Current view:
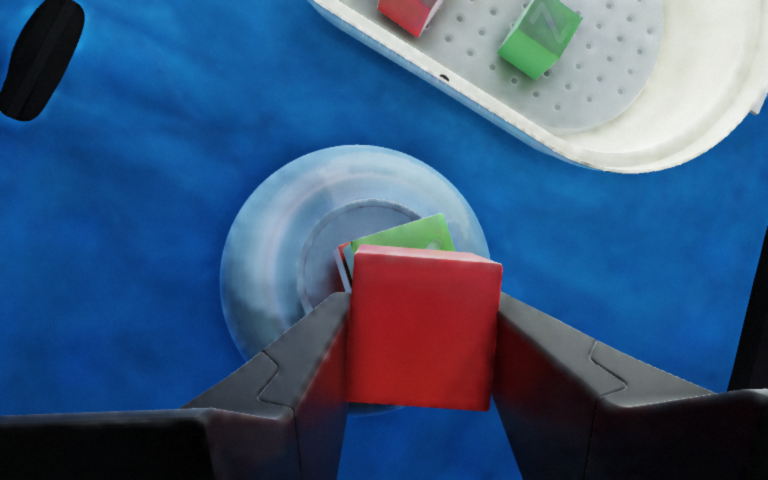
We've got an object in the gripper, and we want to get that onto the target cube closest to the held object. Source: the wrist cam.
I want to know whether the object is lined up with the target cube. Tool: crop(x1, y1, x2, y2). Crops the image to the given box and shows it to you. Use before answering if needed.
crop(230, 140, 570, 480)
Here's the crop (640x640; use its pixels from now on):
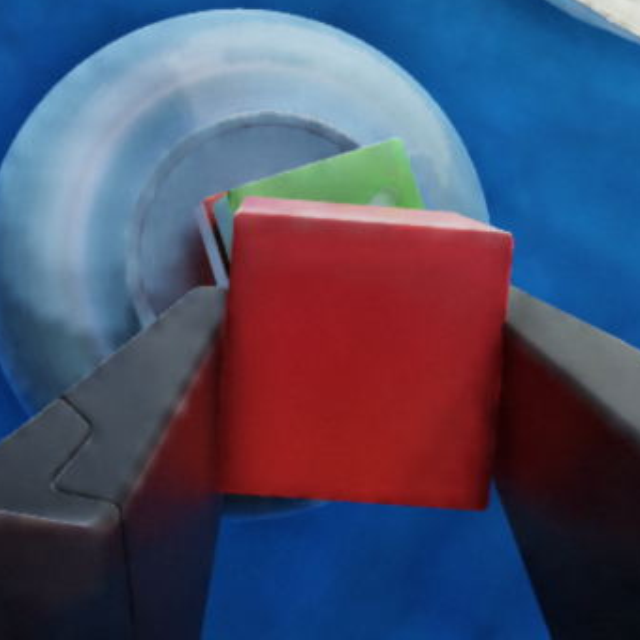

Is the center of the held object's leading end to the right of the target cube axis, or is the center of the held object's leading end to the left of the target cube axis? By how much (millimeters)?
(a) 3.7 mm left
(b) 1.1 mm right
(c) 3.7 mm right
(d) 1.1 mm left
a

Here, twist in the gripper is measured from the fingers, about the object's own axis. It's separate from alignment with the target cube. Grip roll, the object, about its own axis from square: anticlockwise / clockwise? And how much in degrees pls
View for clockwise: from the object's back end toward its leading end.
clockwise, 6°

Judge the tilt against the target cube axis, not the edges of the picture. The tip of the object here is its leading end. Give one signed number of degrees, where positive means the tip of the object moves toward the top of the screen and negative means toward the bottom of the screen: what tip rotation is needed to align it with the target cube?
-8

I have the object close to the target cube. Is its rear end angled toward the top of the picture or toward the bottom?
Bottom

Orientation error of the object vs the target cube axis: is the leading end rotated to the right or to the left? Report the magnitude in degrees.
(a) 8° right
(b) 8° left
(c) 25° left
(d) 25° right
a

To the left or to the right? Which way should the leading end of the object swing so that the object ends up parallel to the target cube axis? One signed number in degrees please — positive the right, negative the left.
-8

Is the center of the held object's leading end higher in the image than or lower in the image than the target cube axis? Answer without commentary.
lower

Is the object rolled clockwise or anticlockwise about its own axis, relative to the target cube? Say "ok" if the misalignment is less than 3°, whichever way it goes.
clockwise

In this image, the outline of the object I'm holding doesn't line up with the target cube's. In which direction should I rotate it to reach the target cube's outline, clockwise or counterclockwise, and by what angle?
Counterclockwise, 22°.

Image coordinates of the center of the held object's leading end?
[342, 311]

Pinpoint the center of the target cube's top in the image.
[346, 254]

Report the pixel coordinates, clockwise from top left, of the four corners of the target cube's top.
[225, 190], [402, 134], [463, 315], [286, 379]

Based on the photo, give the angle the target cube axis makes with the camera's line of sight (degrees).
13°

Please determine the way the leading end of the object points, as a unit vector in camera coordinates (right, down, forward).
[-0.02, -0.05, 1.00]

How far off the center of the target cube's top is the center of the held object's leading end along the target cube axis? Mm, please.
Unclear from nearly end-on: roughly 4 to 19 mm. A side view would help.

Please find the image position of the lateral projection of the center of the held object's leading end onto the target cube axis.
[367, 252]

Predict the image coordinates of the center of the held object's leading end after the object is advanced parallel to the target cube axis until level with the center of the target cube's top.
[322, 308]

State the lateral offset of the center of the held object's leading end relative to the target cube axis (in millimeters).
9.0 mm
